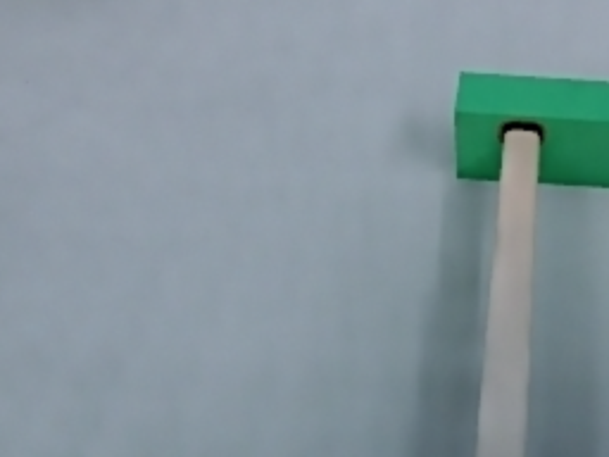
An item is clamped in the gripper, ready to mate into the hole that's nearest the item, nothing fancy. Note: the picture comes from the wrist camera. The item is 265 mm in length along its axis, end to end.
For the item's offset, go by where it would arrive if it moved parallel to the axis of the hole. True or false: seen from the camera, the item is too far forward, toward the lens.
False

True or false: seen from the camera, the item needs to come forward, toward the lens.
True

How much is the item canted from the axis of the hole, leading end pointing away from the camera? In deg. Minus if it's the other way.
0

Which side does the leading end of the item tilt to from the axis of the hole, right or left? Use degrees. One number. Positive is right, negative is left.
1

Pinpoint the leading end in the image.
(521, 139)

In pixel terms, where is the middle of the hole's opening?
(521, 134)

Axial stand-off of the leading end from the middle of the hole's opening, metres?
0.0008 m

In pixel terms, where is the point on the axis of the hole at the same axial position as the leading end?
(521, 135)

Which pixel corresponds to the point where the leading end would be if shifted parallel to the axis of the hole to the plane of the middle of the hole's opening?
(521, 138)

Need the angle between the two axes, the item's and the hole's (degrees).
1
